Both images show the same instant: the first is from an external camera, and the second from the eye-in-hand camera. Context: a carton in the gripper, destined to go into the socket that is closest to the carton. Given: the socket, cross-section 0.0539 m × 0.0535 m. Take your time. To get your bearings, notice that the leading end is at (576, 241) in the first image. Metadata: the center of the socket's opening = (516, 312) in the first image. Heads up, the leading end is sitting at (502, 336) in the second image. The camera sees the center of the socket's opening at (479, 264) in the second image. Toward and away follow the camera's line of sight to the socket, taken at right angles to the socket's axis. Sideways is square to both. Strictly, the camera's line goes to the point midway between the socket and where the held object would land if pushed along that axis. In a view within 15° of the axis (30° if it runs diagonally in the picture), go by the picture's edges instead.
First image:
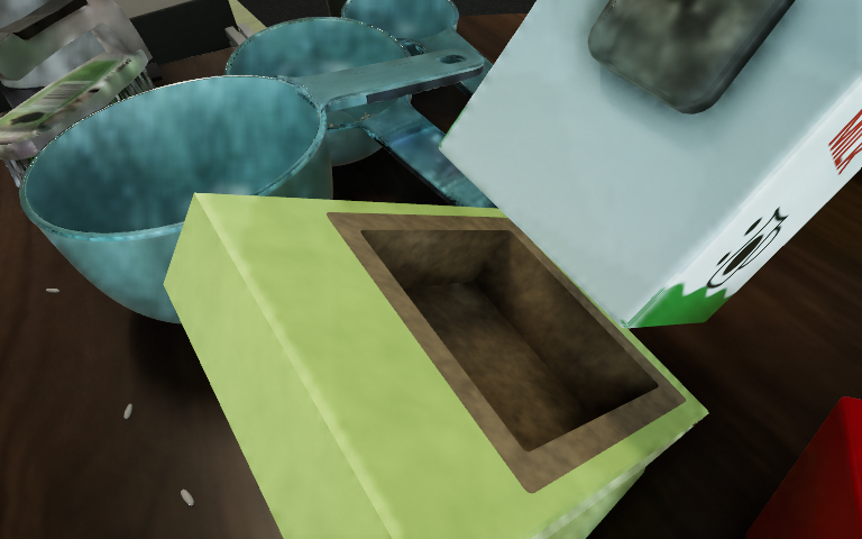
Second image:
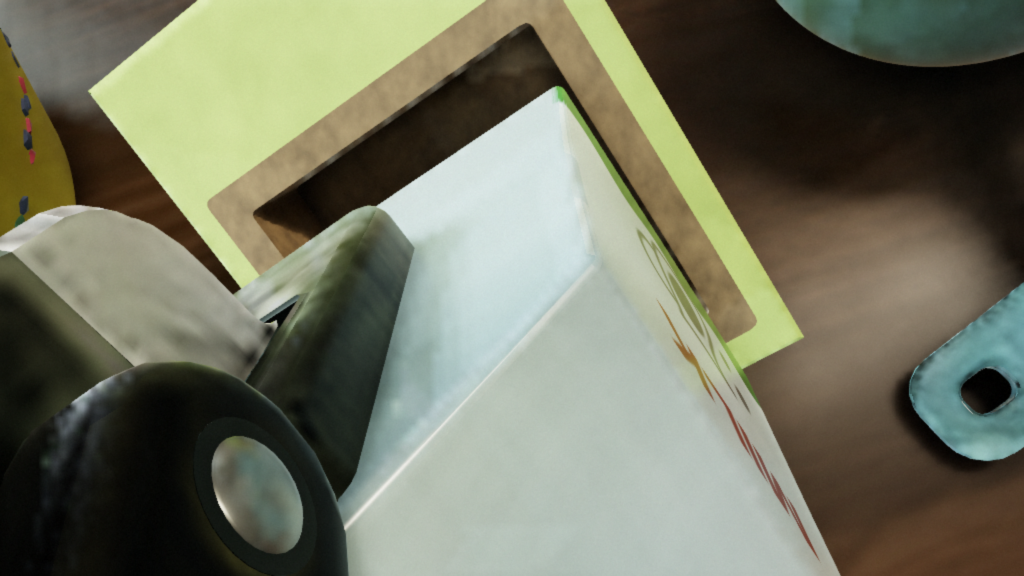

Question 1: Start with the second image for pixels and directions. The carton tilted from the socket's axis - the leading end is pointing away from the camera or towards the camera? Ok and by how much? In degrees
3° towards
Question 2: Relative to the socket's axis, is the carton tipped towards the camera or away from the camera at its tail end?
Away
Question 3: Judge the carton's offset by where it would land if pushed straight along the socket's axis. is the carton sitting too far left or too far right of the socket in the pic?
too far right
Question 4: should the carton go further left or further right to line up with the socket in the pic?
further left
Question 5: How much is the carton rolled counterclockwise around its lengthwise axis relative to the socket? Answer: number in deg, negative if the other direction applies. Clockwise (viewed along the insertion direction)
0
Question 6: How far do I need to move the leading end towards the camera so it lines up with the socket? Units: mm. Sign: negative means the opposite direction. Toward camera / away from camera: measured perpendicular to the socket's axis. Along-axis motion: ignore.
+2
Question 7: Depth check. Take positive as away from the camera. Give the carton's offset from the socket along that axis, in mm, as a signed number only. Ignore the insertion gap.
+2
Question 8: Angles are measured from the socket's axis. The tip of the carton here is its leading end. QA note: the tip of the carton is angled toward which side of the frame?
Left
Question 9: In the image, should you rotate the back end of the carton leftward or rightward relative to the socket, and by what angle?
Leftward, 7°
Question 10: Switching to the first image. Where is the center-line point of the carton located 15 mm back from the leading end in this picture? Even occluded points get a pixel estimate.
(624, 183)
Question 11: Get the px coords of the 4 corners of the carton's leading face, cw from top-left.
(433, 147), (549, 189), (703, 324), (623, 332)
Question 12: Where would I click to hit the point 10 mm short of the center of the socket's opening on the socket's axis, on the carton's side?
(543, 278)
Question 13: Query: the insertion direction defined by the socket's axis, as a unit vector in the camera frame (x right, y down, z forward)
[-0.48, 0.73, 0.49]
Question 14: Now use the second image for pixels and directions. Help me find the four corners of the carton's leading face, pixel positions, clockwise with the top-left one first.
(244, 292), (560, 80), (749, 379), (458, 531)
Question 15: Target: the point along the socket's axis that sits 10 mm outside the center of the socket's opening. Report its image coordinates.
(468, 284)
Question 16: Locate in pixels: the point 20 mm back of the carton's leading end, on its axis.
(499, 419)
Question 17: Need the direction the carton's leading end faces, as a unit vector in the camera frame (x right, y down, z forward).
[0.01, -0.42, 0.91]
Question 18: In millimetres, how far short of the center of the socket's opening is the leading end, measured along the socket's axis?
18 mm
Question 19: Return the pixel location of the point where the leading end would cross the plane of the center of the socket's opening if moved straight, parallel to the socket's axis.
(516, 293)
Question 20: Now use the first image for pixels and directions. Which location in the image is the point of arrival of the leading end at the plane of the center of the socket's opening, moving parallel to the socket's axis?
(528, 301)
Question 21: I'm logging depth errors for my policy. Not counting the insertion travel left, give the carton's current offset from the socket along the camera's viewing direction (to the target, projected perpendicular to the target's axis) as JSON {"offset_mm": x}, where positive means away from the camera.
{"offset_mm": 8}
